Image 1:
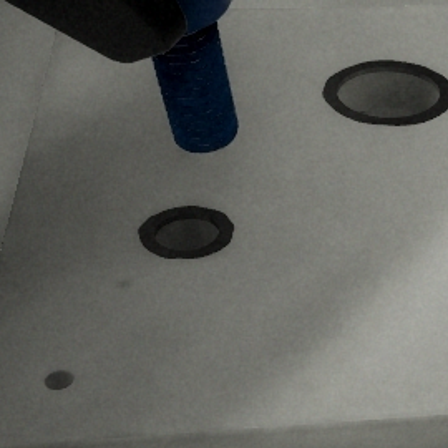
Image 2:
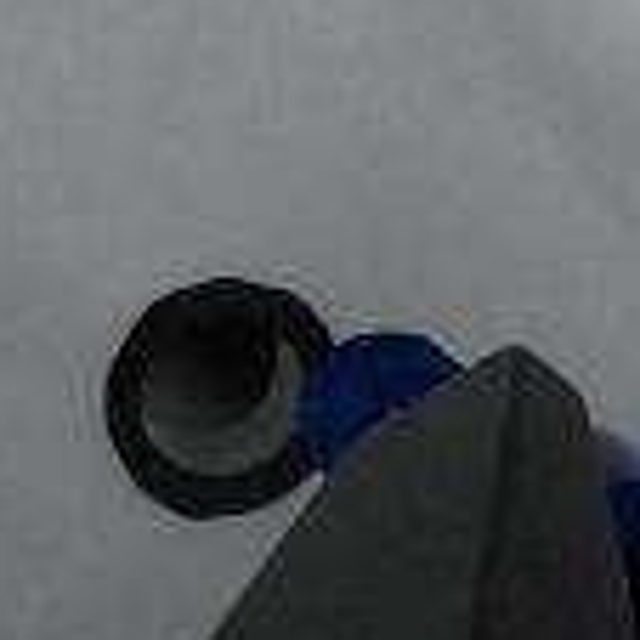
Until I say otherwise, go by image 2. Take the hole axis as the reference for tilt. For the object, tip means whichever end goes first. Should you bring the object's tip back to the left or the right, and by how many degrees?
The right, 11°
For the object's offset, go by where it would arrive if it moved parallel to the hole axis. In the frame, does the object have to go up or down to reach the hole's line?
It has to go down in the frame.
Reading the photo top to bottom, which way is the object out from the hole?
Toward the top
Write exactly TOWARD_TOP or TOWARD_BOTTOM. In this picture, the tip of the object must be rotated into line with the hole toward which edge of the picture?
TOWARD_BOTTOM
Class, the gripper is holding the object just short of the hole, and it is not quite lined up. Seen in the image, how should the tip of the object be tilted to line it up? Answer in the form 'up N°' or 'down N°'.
down 6°
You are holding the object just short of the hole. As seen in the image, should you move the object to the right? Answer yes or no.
No
